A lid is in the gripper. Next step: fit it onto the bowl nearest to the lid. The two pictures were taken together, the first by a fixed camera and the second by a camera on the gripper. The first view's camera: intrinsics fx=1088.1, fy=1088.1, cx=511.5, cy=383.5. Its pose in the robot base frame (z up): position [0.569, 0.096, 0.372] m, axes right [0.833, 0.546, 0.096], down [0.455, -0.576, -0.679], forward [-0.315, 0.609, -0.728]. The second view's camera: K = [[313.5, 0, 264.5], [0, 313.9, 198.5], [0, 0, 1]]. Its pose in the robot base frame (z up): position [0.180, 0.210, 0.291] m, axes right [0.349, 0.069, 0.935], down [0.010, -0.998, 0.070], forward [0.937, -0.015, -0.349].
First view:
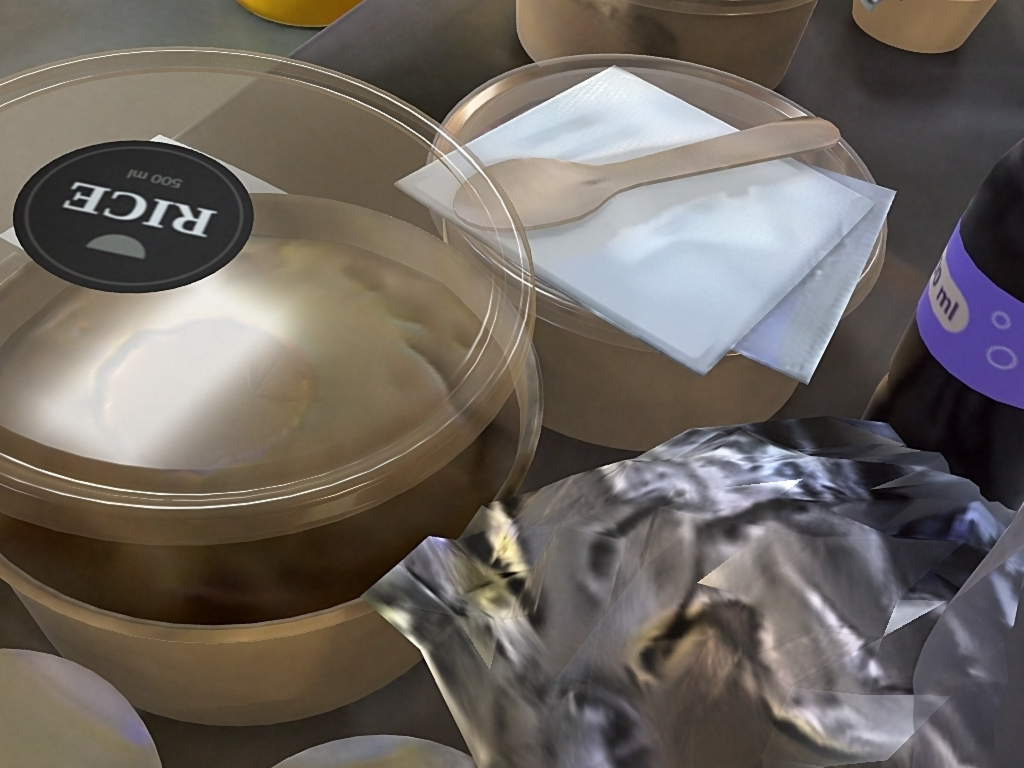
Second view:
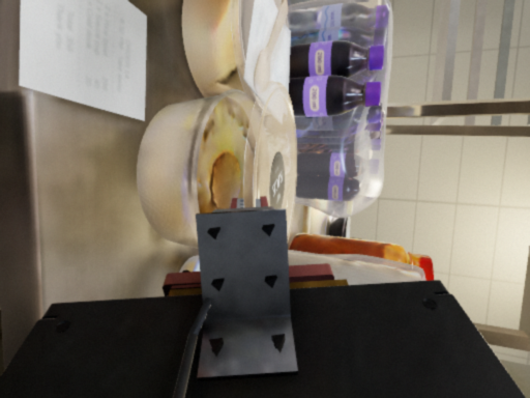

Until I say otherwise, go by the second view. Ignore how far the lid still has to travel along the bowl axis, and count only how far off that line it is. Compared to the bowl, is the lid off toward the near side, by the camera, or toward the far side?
Toward the near side, 8.0 mm.
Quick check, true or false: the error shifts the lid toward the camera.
True
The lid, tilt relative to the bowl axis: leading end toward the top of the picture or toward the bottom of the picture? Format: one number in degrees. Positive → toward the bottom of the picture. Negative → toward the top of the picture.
0
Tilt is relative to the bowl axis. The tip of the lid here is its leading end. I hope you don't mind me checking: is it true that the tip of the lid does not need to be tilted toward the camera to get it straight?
Yes
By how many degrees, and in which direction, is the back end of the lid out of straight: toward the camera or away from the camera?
5°, away from the camera
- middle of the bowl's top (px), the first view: [248, 372]
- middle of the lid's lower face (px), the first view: [208, 258]
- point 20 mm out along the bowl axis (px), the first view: [241, 312]
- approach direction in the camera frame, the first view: [-0.10, 0.68, 0.73]
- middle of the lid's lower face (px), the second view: [273, 178]
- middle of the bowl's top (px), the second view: [241, 176]
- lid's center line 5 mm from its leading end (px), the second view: [279, 178]
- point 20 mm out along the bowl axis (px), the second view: [263, 177]
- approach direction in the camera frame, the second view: [-0.93, -0.07, 0.35]
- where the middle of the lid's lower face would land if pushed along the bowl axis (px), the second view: [237, 176]
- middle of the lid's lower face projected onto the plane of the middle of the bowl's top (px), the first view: [222, 359]
